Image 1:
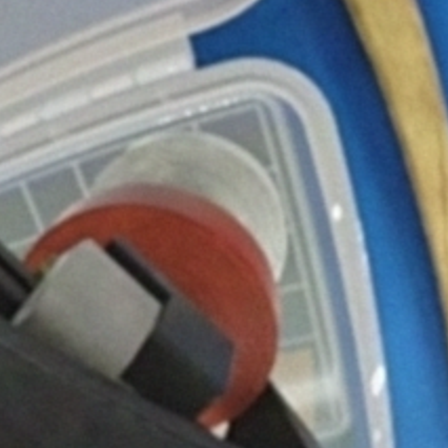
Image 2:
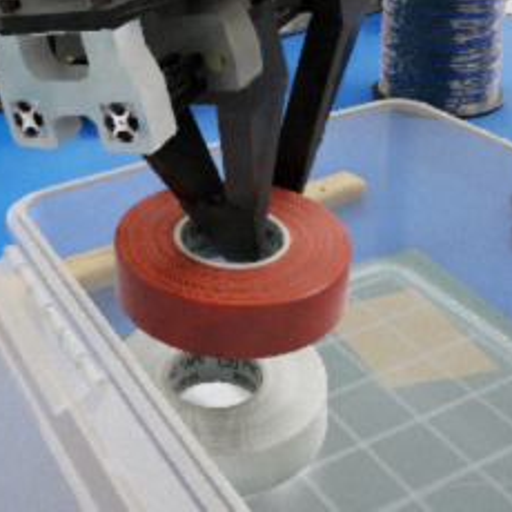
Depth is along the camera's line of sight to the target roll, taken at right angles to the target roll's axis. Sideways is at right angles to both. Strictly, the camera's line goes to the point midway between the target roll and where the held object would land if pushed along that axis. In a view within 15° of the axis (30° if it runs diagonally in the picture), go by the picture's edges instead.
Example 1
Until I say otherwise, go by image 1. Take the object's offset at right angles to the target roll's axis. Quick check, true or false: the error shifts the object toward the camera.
False
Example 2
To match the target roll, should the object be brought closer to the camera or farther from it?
Closer
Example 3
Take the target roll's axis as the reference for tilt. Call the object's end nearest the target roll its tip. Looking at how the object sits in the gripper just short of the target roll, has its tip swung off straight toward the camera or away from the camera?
Its tip has swung 3° toward the camera.
